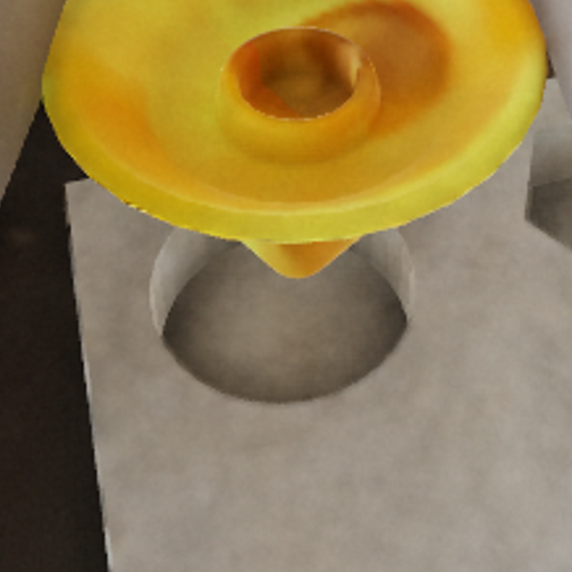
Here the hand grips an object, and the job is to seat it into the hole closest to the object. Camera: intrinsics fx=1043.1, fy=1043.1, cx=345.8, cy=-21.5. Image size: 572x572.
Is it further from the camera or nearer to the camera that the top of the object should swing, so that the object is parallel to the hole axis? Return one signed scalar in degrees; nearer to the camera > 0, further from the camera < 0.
1

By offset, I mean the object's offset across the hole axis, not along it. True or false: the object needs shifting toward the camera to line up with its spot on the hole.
False

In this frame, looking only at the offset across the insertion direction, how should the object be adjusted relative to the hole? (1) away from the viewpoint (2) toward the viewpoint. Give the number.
1
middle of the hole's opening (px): (283, 279)
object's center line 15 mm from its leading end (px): (296, 54)
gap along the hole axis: 19 mm
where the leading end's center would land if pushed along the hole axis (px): (304, 320)
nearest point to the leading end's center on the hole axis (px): (278, 147)
